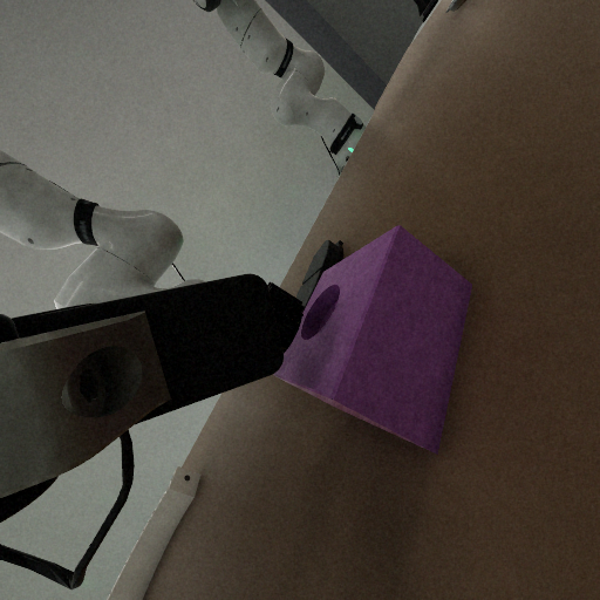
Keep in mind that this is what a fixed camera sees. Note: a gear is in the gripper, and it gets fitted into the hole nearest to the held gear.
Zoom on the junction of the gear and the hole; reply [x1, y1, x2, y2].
[120, 260, 430, 570]
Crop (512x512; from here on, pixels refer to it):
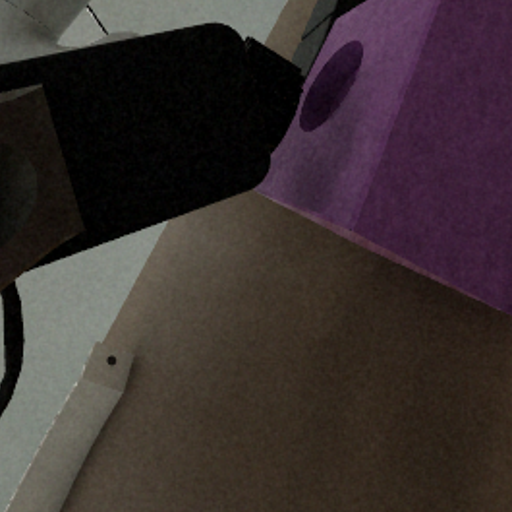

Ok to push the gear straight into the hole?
No. Tilt the gear's tail end 5° to the far side, pivoting on its leading end. Move the gear 11.2 mm toward the top of the picture and 13.5 mm to the far side. Then guide it straight in.
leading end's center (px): x=271, y=121
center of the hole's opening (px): x=329, y=84
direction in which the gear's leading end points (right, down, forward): [0.80, 0.51, 0.32]
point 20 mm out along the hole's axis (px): x=247, y=33
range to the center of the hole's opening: 8.0 cm
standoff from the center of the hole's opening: 10.2 mm
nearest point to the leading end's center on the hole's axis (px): x=289, y=59
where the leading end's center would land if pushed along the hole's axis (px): x=321, y=149
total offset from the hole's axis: 17.5 mm
